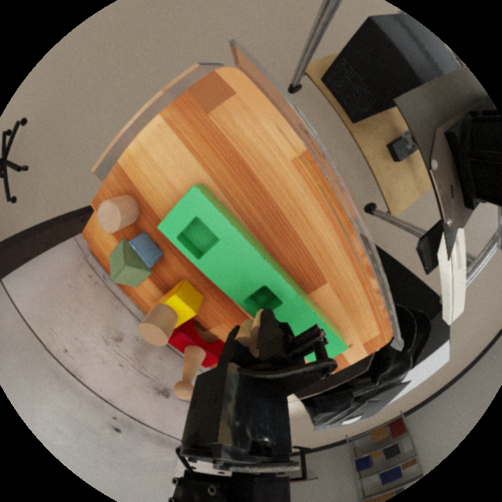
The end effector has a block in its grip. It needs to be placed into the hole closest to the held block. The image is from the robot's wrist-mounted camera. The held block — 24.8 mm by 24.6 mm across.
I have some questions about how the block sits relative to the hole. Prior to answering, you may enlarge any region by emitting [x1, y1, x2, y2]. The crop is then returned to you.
[230, 270, 330, 370]
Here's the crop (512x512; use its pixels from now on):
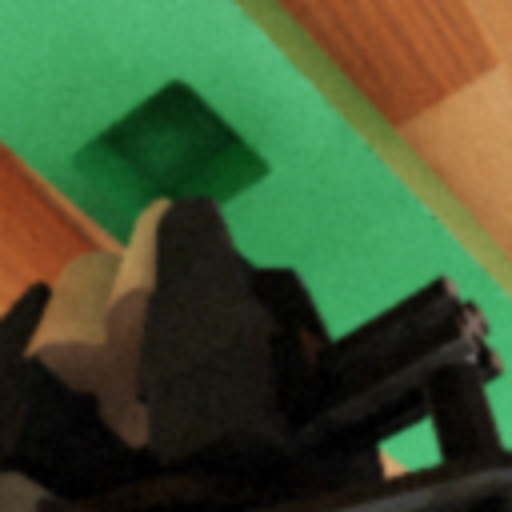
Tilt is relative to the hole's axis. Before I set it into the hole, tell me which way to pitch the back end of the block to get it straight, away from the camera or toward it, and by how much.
Away from the camera by 10.0°
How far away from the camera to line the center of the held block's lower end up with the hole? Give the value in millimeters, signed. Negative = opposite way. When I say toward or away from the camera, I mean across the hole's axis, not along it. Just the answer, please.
-11.5
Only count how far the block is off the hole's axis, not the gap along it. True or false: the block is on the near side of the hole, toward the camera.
False
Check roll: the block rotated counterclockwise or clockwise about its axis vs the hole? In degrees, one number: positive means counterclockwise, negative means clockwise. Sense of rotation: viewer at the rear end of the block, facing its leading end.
1.6
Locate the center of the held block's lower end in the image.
[159, 282]
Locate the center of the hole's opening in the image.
[169, 165]
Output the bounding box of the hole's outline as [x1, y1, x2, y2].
[62, 75, 275, 244]
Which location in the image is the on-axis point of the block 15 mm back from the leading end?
[145, 335]
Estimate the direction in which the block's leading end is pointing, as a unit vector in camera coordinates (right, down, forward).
[0.19, -0.21, 0.96]
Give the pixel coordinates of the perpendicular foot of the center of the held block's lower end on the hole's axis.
[171, 230]
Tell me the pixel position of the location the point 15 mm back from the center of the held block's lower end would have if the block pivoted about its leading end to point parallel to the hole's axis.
[160, 348]
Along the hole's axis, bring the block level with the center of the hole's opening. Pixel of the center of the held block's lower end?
[159, 216]
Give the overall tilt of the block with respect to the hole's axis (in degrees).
13.3
